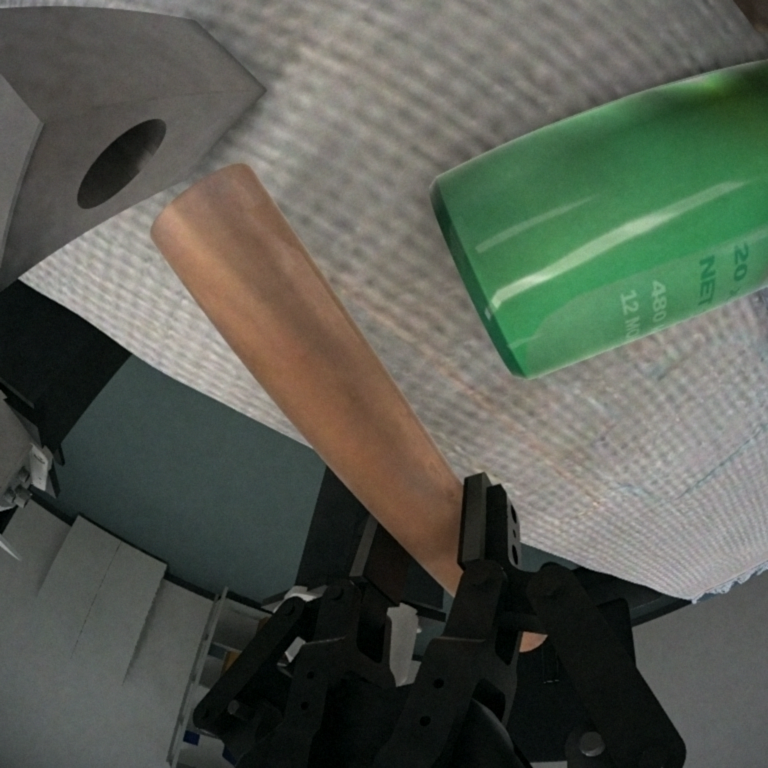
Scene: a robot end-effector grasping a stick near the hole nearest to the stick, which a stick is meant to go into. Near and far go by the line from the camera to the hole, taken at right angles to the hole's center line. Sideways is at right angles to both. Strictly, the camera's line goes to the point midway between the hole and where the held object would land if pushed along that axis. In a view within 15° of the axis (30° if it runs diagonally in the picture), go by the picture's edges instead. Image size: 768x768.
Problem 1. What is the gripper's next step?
Swing the stick's back end 9° toward the top of the picture, pivoting on its leading end. Shift the stick 7.8 mm toward the bottom of the picture and 4.9 mm further from the camera. Then guide it straight in.
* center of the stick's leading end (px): (196, 197)
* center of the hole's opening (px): (122, 164)
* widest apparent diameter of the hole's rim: 120 px
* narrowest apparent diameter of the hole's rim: 41 px
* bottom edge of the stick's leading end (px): (148, 234)
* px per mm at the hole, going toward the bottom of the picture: 3.9
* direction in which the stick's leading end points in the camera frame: [-0.51, -0.75, -0.42]
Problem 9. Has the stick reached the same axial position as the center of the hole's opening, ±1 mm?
no
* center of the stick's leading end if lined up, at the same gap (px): (176, 221)
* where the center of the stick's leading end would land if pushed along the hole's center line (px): (139, 137)
